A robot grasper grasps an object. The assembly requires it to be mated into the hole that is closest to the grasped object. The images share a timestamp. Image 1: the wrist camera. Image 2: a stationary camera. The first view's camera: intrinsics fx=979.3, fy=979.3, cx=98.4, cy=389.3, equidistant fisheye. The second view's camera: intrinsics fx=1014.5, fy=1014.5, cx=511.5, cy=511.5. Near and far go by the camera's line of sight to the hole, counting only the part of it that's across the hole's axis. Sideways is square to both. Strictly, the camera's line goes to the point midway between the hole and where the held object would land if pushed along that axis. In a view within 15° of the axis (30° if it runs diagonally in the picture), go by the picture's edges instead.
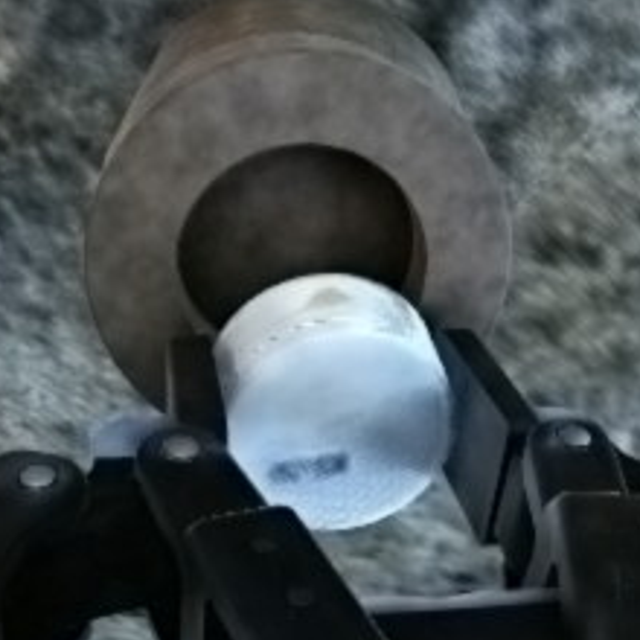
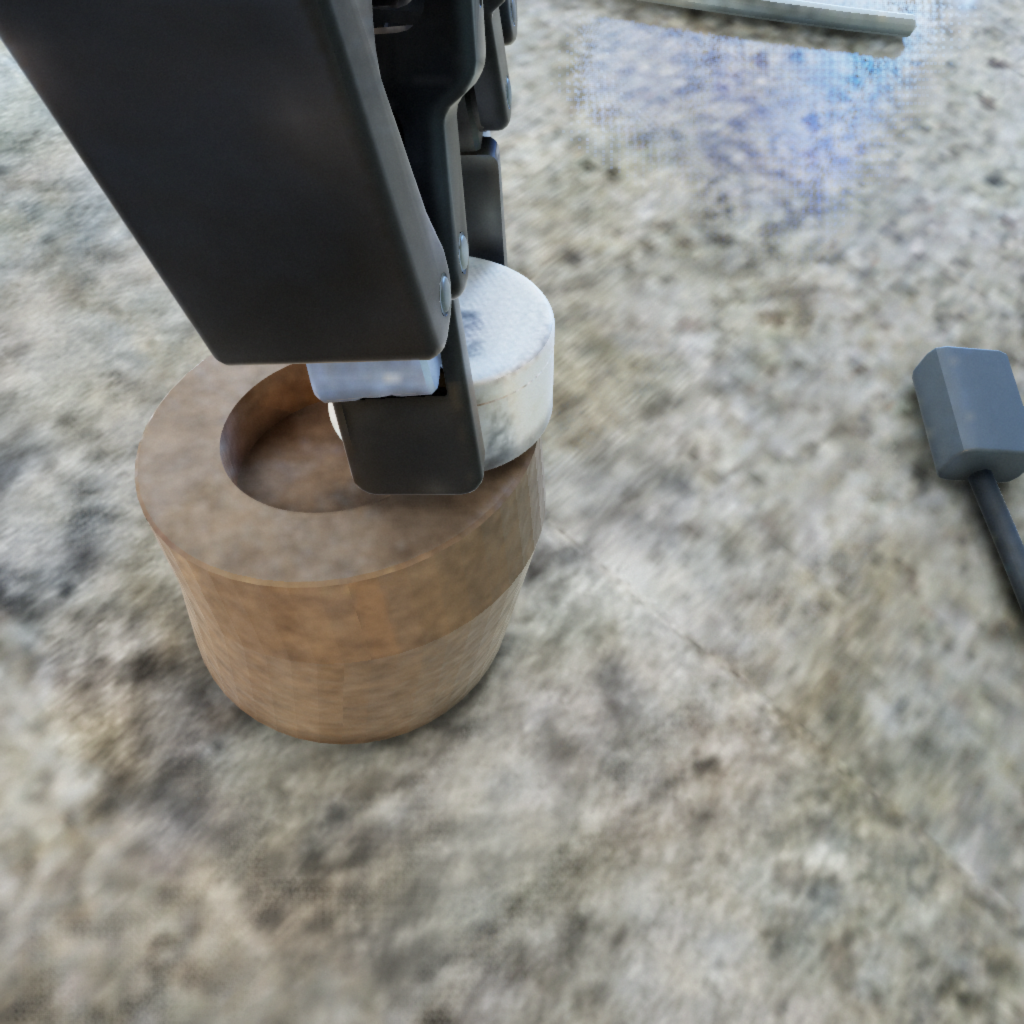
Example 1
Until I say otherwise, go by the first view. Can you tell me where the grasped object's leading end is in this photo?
(321, 376)
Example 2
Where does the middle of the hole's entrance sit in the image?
(303, 268)
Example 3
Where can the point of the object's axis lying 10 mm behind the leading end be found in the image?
(330, 408)
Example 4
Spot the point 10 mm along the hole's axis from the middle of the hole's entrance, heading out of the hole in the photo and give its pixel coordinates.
(310, 290)
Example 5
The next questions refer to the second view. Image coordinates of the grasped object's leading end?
(441, 400)
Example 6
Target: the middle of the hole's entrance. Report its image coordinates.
(337, 425)
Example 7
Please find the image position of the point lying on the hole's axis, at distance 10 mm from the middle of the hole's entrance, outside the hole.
(326, 384)
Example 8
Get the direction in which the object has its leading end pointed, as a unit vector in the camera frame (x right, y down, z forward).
[-0.03, 0.69, 0.72]
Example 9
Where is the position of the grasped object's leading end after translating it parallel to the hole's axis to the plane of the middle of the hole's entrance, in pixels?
(442, 411)
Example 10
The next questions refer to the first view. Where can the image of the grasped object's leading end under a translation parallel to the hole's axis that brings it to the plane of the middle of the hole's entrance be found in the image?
(319, 370)
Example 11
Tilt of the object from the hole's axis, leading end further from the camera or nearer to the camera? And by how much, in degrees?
nearer, 6°
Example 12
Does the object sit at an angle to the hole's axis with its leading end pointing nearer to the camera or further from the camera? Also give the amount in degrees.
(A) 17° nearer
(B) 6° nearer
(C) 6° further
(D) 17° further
B
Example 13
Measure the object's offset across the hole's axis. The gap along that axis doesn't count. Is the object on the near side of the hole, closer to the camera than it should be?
No
